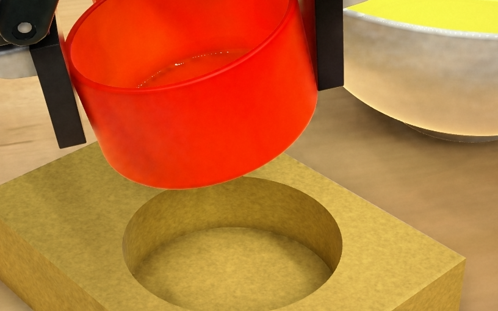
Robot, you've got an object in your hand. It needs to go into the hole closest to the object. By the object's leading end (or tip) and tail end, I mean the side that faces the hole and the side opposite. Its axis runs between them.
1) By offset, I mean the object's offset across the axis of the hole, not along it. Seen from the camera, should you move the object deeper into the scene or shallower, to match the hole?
Shallower
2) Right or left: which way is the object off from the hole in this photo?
It's off to the left.
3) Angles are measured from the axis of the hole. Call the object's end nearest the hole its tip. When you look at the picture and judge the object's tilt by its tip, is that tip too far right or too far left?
The tip is too far right.
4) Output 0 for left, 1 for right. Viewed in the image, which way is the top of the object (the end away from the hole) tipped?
0
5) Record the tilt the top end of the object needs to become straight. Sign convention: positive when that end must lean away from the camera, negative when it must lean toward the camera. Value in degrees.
5°
